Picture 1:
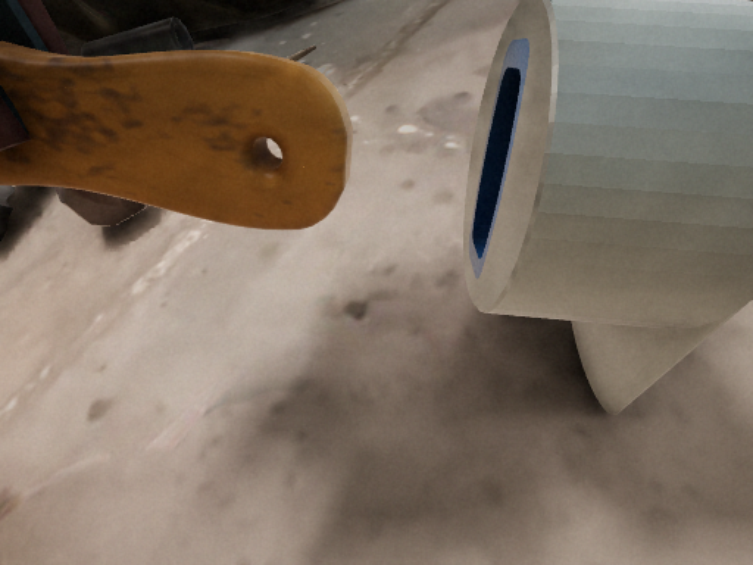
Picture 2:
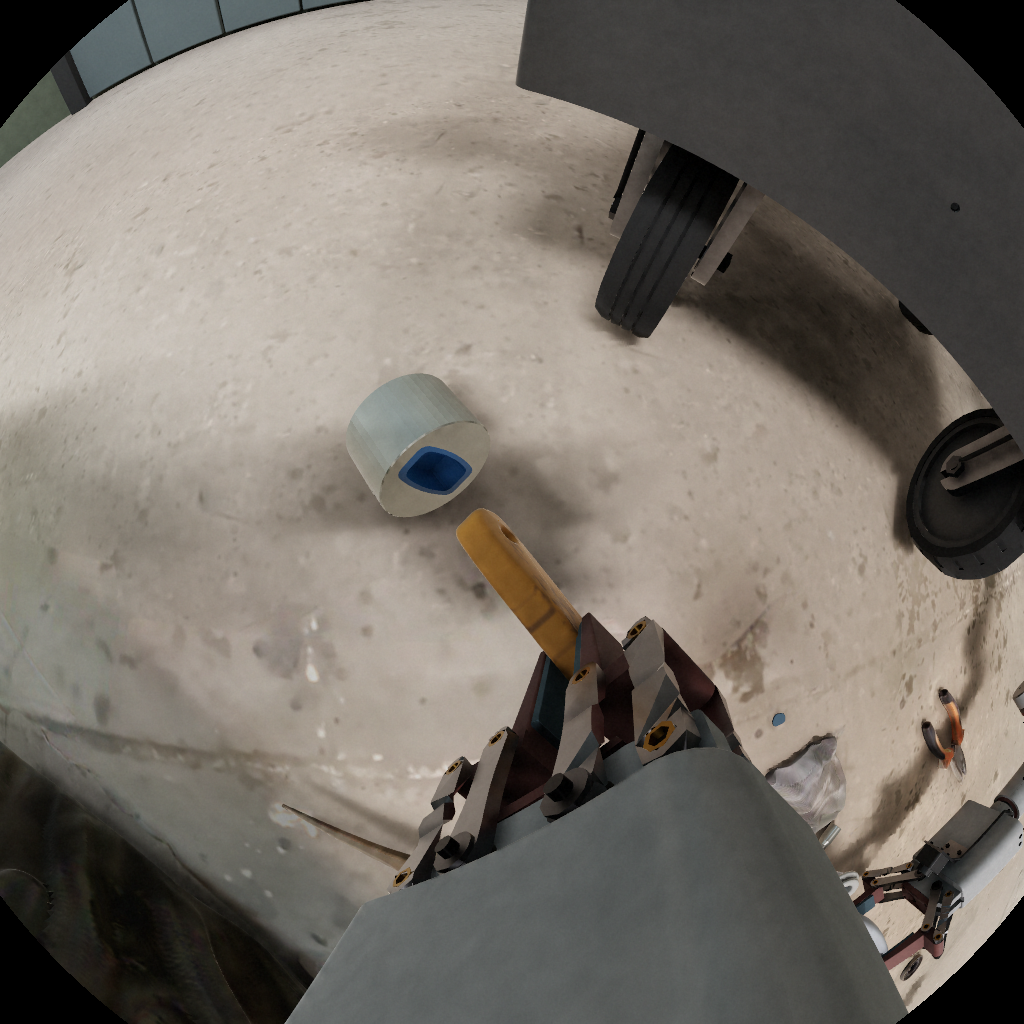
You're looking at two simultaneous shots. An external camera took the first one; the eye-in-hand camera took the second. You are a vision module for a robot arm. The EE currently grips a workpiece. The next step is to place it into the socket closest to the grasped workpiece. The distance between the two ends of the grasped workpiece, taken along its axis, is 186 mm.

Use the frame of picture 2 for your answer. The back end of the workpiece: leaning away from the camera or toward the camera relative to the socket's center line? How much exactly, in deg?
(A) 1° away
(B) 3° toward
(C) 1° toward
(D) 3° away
B
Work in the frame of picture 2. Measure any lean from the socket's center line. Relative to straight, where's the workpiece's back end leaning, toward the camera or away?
It's leaning toward the camera.
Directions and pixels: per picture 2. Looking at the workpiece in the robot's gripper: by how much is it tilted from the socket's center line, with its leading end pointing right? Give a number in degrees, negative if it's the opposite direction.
0
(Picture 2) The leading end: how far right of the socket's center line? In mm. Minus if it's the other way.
0
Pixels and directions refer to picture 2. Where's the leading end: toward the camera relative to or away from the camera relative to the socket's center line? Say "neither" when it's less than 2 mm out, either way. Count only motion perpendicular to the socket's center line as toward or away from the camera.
neither
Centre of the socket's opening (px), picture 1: (492, 169)
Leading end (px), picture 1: (348, 158)
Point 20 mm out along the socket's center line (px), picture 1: (402, 163)
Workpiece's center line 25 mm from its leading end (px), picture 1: (239, 144)
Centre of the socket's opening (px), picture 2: (437, 472)
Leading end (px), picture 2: (474, 520)
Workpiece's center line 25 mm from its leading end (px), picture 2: (506, 560)
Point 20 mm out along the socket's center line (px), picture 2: (460, 501)
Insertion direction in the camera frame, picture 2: [-0.60, -0.71, 0.37]
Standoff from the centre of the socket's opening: 32 mm
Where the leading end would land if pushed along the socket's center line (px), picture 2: (437, 472)
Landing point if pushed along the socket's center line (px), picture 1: (492, 168)
